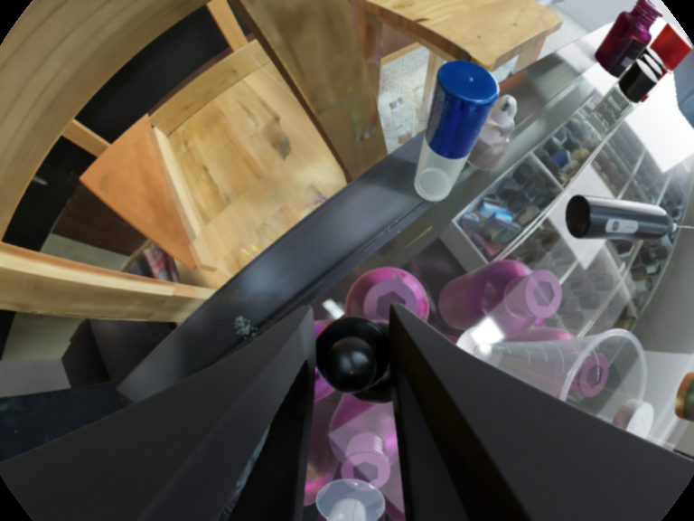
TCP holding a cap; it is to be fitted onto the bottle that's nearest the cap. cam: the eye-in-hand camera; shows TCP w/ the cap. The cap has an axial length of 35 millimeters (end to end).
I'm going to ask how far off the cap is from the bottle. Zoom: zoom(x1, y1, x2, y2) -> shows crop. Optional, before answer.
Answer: zoom(250, 290, 450, 490)
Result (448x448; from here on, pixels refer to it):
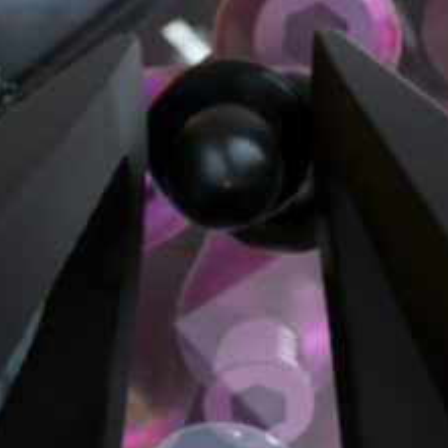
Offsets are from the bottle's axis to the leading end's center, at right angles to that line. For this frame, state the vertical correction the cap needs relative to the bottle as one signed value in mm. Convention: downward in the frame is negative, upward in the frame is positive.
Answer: -10.2 mm
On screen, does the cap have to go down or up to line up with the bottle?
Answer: Down
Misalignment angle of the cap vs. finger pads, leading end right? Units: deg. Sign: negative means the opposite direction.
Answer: 1
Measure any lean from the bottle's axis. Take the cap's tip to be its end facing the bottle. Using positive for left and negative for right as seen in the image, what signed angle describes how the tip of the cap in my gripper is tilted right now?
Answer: 4°
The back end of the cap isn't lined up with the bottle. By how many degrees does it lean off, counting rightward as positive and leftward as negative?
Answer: +4°
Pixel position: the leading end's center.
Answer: [231, 131]
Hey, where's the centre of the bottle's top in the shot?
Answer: [284, 195]
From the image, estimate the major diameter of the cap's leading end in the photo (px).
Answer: 153 px
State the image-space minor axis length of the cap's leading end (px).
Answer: 148 px
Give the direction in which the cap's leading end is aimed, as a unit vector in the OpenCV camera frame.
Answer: [0.05, 0.17, 0.98]
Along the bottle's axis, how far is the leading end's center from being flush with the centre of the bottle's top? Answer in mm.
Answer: Can't tell exactly when looking along the axis: probably 1 to 12 mm. A side view would settle it.
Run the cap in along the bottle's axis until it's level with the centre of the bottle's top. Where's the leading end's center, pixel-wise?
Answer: [233, 128]
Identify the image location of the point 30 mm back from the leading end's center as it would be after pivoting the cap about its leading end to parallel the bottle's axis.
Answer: [202, 172]
